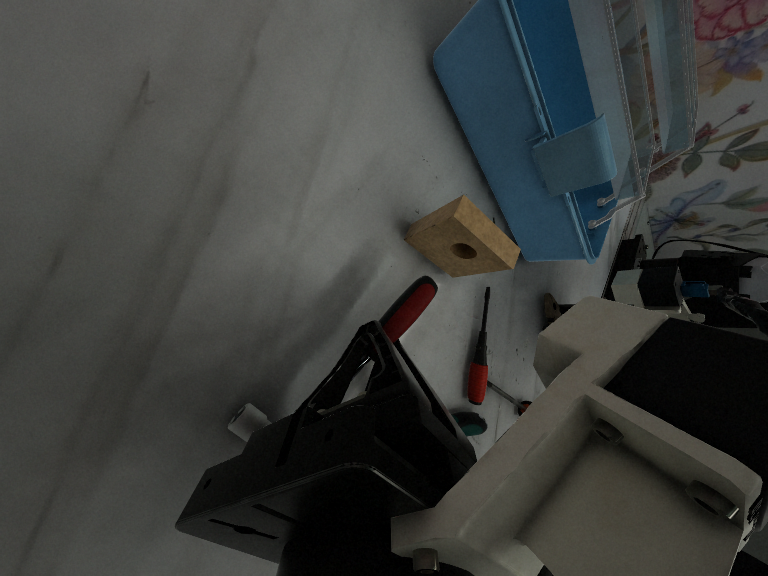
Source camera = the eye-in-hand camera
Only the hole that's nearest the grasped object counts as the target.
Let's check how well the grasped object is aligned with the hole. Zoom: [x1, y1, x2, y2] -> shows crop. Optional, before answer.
[330, 210, 530, 410]
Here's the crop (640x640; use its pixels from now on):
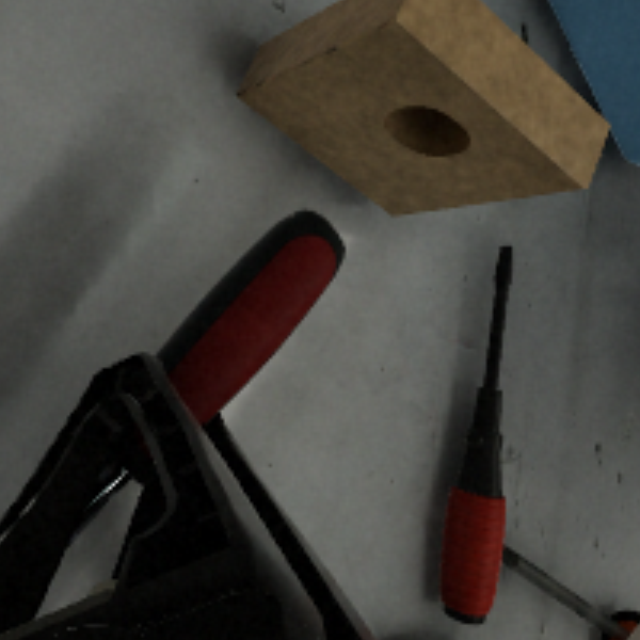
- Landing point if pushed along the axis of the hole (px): (381, 104)

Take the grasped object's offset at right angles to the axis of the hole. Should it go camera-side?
No.

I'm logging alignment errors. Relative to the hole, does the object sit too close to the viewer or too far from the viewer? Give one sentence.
It sits too close to the viewer.
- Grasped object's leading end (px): (326, 225)
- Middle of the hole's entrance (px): (426, 132)
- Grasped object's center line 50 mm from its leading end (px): (173, 392)

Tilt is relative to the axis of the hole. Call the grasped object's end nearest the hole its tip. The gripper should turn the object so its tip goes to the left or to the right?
So the tip goes to the left.

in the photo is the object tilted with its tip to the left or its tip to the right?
right
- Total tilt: 17°
